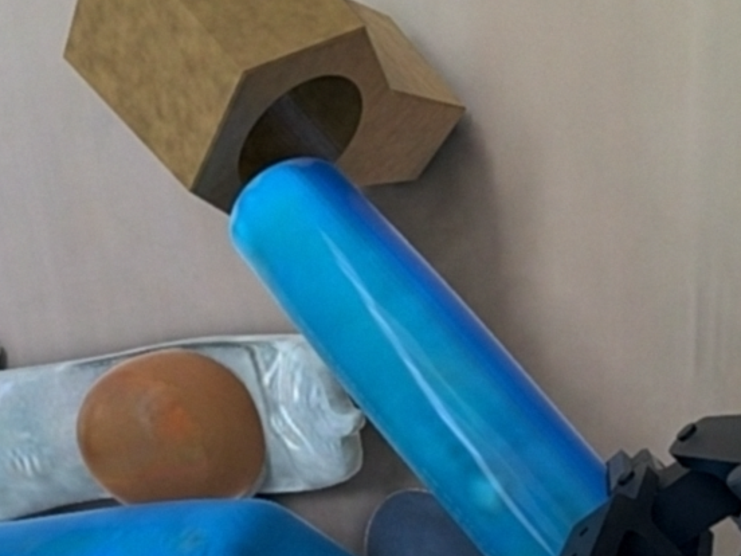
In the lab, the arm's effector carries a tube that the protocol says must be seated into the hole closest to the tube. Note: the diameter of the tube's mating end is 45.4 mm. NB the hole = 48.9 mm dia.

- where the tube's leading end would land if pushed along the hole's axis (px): [266, 185]
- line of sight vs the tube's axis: 52 deg

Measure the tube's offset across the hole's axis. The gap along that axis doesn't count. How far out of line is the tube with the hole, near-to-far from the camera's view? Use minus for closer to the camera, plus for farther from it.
+4.8 mm

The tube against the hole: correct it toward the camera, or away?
toward the camera
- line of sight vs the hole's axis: 62 deg
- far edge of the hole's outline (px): [326, 171]

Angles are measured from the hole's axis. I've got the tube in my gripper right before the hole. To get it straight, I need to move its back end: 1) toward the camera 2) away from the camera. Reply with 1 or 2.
2

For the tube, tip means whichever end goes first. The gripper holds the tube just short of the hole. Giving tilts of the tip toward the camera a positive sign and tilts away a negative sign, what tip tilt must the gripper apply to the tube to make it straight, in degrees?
+14°
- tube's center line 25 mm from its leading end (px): [336, 265]
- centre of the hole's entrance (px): [303, 140]

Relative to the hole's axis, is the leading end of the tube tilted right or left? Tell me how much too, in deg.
1 deg right

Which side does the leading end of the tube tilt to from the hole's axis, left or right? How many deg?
1 deg right
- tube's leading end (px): [291, 212]
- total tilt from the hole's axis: 14 deg
